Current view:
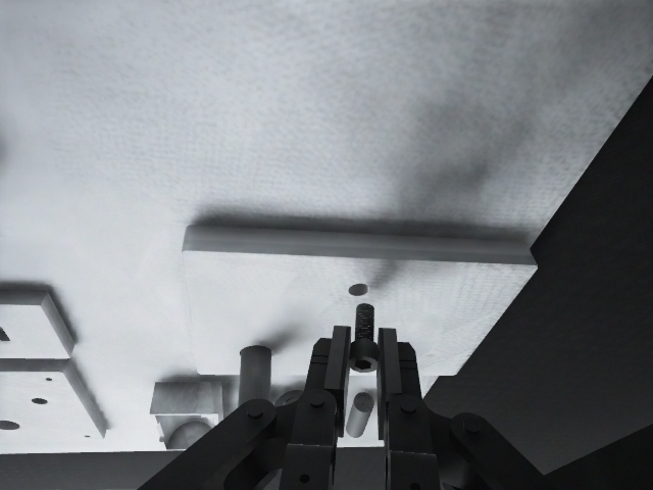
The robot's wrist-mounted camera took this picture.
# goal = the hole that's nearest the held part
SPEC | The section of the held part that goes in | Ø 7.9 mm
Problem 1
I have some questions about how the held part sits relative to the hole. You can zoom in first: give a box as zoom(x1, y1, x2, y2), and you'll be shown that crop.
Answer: zoom(290, 260, 420, 390)
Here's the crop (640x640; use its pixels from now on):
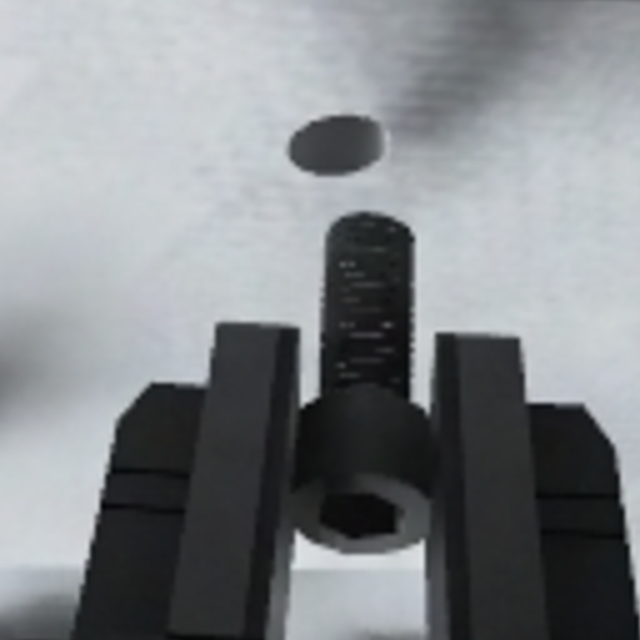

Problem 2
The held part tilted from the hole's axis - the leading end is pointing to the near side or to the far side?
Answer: Far side

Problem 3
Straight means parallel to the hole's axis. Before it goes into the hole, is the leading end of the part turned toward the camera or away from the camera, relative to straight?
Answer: away

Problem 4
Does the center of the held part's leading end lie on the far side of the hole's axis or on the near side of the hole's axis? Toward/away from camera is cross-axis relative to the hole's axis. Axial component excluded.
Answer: Far side

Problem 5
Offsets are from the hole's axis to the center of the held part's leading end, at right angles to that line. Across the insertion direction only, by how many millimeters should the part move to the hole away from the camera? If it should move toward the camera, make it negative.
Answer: -2 mm

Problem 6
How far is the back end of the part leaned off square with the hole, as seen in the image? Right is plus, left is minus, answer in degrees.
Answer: -8°

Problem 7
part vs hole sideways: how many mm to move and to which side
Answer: 2 mm, left

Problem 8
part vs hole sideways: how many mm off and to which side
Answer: 2 mm, right

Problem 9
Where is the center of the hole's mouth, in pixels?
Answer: (338, 146)

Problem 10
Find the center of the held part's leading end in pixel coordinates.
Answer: (369, 236)

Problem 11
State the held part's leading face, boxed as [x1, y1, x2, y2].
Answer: [325, 208, 414, 264]

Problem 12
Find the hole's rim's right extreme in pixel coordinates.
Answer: (388, 140)

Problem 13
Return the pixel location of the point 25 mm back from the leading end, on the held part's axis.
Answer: (362, 485)

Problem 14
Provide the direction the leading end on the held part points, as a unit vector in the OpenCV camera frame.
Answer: [0.08, -0.70, 0.71]

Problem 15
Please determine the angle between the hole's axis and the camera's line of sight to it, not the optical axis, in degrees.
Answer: 55°

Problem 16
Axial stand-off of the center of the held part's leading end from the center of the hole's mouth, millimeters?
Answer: 8 mm

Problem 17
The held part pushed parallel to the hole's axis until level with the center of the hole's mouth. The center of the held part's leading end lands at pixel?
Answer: (358, 160)

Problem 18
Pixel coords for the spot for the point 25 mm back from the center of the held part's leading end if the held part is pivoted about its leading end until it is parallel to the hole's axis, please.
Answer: (406, 497)
